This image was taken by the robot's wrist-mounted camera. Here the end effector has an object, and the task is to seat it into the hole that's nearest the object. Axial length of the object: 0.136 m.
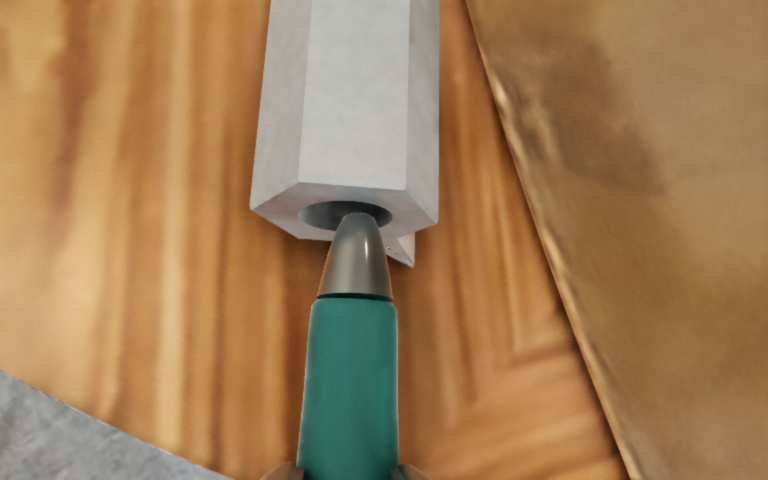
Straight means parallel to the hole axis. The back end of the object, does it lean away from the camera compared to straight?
Yes

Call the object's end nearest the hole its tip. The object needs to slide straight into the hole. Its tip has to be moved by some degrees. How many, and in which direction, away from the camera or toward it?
3.6 degrees, away from the camera.

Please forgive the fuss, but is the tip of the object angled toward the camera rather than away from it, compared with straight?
Yes

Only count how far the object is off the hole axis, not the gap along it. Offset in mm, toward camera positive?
4.2 mm

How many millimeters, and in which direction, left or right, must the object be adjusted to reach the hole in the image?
1.7 mm, left

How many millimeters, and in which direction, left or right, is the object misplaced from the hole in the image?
1.7 mm, right
